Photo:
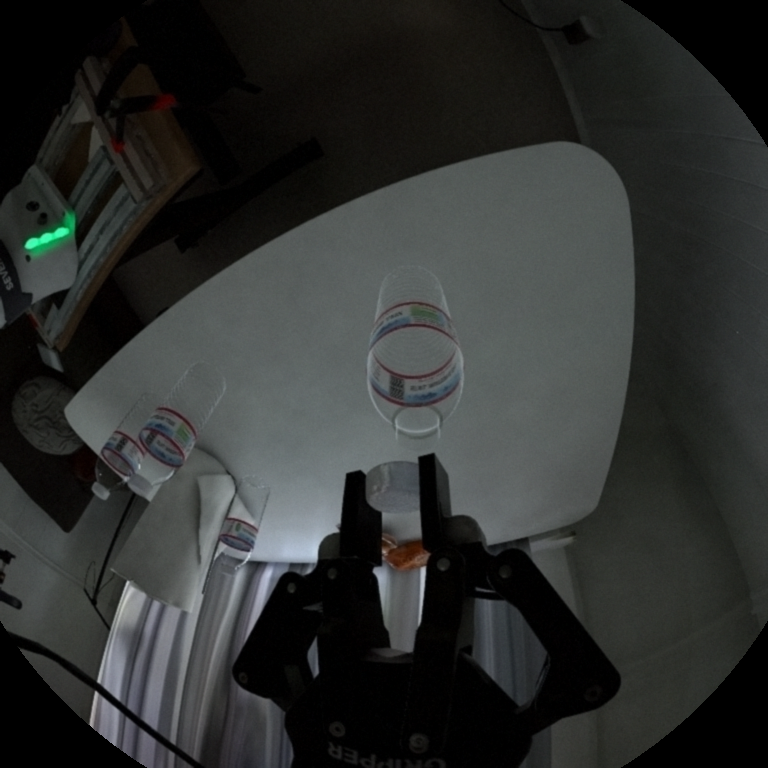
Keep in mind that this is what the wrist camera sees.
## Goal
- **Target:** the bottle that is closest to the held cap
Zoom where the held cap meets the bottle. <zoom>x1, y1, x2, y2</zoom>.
<zoom>330, 370, 500, 540</zoom>
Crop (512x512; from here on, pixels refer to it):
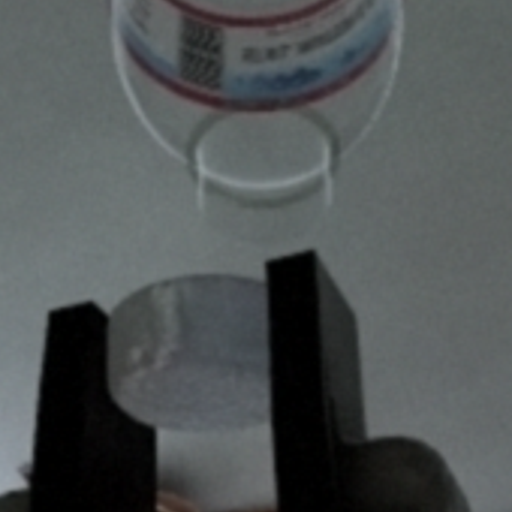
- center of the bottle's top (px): [264, 201]
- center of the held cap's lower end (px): [207, 324]
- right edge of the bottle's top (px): [331, 200]
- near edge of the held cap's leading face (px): [205, 272]
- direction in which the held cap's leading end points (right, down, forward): [0.01, -0.69, 0.72]
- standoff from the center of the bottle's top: 29.6 mm
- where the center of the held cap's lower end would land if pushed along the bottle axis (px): [211, 175]
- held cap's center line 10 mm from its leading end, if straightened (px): [206, 384]
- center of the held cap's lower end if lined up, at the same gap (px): [268, 348]
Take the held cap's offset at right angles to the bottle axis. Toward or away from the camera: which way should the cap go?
Away from the camera
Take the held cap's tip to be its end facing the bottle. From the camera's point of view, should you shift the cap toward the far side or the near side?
The far side
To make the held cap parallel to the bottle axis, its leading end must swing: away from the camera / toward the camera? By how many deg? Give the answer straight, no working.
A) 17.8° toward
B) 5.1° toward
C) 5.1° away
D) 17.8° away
C
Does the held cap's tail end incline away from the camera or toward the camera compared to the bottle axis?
away
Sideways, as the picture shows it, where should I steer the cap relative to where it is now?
Further right
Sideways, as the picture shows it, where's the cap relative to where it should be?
Too far left
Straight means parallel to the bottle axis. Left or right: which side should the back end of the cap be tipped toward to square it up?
Left
